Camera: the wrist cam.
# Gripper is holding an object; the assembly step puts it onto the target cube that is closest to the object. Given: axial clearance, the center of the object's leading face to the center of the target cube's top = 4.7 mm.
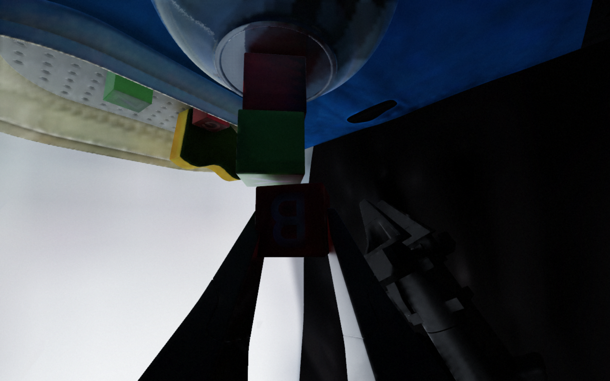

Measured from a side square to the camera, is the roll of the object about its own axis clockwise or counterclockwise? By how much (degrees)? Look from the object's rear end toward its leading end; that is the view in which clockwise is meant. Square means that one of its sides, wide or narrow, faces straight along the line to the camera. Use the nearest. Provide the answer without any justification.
Counterclockwise, 14 degrees

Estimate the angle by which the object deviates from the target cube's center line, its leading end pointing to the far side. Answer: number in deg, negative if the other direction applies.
2

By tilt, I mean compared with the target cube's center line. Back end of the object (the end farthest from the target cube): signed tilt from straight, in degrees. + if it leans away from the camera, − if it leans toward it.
-2°

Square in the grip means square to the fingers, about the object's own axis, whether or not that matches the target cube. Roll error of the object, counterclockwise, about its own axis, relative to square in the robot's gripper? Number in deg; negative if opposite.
12

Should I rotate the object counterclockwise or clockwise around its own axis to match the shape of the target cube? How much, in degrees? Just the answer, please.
Clockwise, 17 degrees

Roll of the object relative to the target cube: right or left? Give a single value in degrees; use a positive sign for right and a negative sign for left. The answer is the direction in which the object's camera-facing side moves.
-17

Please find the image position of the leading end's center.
(296, 190)

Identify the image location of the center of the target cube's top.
(272, 181)

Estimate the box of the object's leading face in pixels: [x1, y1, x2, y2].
[255, 181, 329, 197]

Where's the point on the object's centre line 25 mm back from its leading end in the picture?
(296, 244)

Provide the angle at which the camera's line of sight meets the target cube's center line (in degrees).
78 degrees

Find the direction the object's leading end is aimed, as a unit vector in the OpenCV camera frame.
[-0.02, -0.98, 0.21]

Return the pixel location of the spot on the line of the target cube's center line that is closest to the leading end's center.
(271, 191)

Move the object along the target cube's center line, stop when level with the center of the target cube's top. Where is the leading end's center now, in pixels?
(296, 181)
